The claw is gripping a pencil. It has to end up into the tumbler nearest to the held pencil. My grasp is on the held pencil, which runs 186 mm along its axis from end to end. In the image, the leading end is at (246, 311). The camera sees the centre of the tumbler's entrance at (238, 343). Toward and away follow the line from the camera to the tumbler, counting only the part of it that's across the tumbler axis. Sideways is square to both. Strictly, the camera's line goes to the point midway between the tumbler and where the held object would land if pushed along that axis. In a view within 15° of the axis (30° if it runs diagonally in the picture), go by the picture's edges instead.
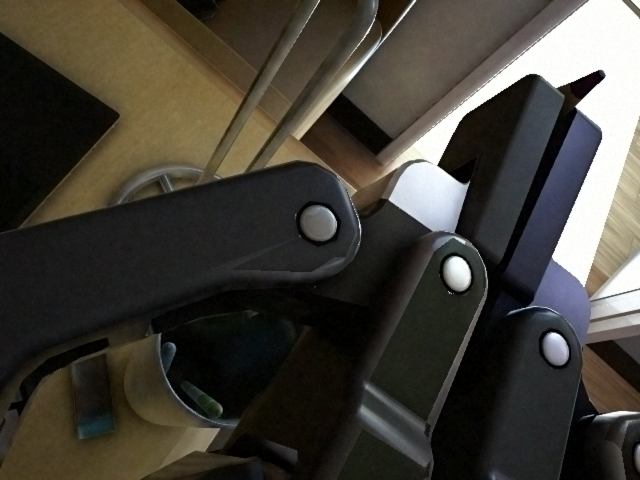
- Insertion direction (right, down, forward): [-0.42, 0.32, 0.85]
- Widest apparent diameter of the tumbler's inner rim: 153 px
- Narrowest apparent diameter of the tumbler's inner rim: 147 px
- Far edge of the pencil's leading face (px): (252, 308)
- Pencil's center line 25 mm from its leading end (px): (265, 299)
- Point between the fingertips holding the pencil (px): (522, 124)
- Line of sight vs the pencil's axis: 21°
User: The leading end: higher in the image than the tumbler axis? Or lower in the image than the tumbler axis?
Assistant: Higher
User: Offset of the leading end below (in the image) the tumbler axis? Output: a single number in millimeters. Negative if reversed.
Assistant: -11
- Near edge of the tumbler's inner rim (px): (170, 385)
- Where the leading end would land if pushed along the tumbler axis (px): (232, 321)
